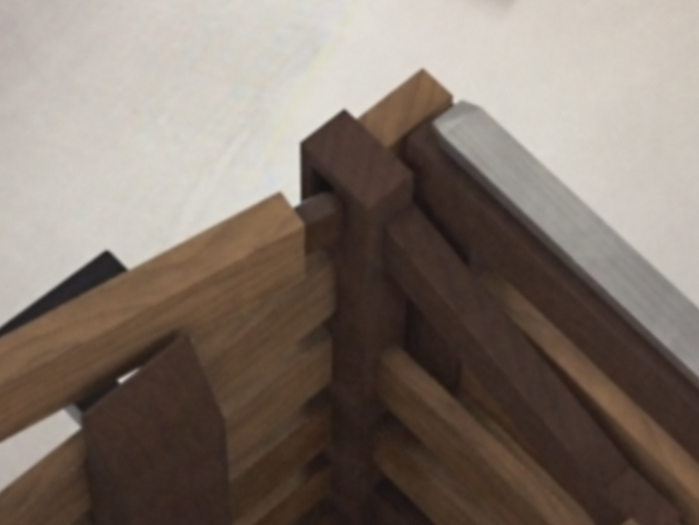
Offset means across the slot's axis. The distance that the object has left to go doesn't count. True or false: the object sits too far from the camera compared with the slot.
False
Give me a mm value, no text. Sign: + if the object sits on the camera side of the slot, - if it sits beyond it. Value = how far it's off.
4
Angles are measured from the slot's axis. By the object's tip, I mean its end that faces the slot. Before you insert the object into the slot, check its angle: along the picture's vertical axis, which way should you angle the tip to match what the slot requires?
Up
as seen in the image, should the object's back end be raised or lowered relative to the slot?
it should be lowered.
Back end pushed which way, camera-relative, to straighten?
Toward the camera.
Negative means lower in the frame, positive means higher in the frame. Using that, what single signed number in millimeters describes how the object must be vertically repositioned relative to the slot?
+4 mm
